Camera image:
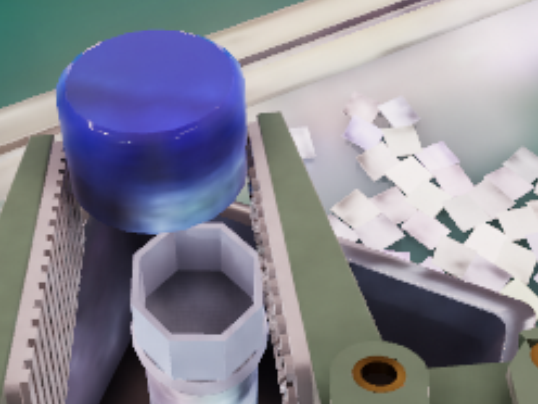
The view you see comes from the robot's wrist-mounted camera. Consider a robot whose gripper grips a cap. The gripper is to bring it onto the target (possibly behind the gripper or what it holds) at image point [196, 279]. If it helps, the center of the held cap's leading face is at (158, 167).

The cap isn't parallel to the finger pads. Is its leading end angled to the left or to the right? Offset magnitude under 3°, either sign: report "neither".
neither
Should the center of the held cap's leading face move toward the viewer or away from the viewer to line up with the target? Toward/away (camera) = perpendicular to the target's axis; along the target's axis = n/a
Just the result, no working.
toward
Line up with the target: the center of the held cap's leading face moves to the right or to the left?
right
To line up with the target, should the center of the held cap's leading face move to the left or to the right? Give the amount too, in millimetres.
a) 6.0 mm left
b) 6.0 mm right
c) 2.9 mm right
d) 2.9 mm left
b
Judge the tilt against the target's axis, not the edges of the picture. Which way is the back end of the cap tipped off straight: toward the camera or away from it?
The back end is tipped away from the camera.
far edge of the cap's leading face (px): (155, 110)
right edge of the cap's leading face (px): (248, 160)
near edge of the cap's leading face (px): (161, 234)
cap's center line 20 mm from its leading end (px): (149, 84)
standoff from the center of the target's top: 29.4 mm
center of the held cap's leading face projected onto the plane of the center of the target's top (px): (165, 249)
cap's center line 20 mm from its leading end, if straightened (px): (152, 100)
